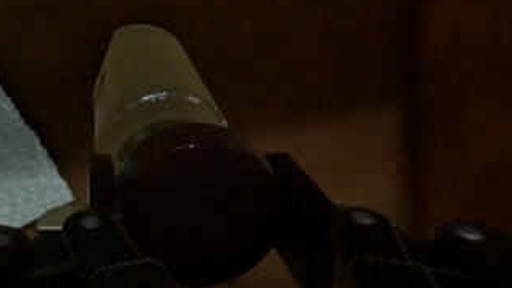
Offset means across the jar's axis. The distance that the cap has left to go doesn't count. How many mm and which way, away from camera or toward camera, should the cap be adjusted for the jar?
3.8 mm toward the camera.
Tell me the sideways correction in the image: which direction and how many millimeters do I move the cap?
Left, 3.4 mm
